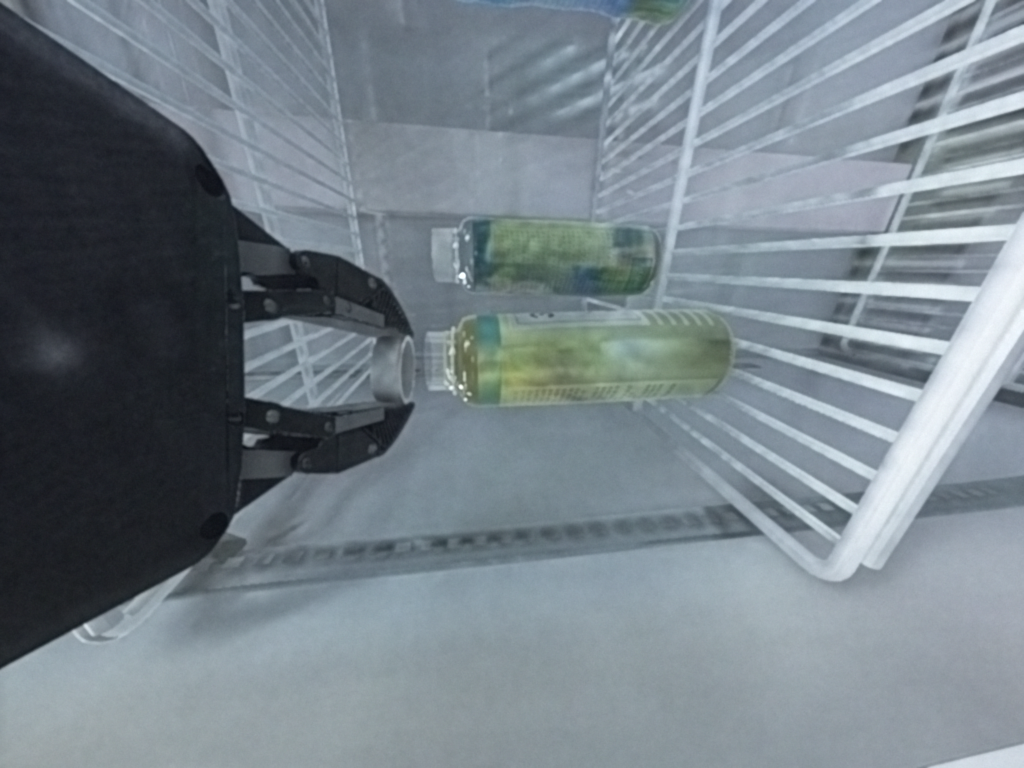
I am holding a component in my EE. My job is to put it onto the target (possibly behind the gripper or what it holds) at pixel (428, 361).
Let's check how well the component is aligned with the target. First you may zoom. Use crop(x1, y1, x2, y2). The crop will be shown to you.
crop(350, 300, 490, 440)
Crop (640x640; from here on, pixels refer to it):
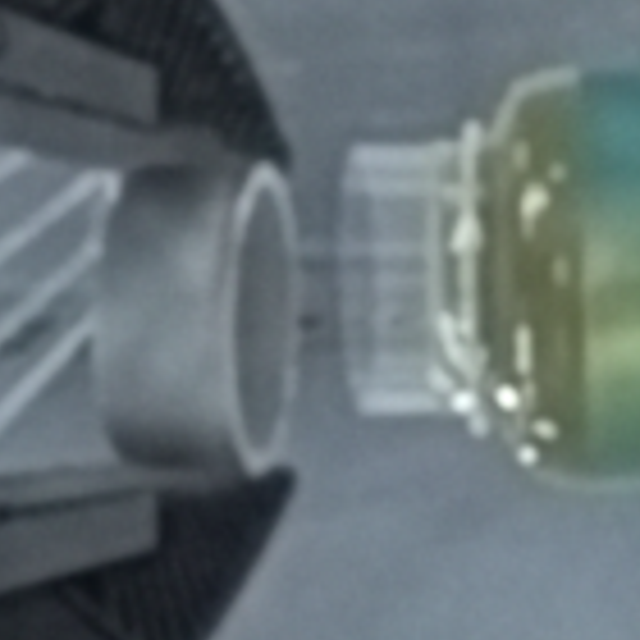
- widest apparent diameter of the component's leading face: 309 px
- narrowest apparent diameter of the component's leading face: 68 px
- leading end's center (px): (266, 320)
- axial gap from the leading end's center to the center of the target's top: 12.2 mm
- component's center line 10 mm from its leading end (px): (185, 317)
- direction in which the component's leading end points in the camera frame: [0.99, 0.03, 0.13]
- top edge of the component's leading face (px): (269, 163)
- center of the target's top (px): (359, 281)

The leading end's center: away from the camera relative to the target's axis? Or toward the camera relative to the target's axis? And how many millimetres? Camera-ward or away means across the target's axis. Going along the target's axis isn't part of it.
Hard to tell from this view: probably between 2.0 mm toward and 16.0 mm away. A closer look or another angle would help.

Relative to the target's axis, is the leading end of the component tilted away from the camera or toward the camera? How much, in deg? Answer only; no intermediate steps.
0 degrees

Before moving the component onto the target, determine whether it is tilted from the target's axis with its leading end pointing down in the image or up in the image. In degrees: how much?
down, 3 degrees

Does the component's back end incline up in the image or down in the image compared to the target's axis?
up
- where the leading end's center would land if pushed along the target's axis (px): (363, 318)
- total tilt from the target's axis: 3 degrees
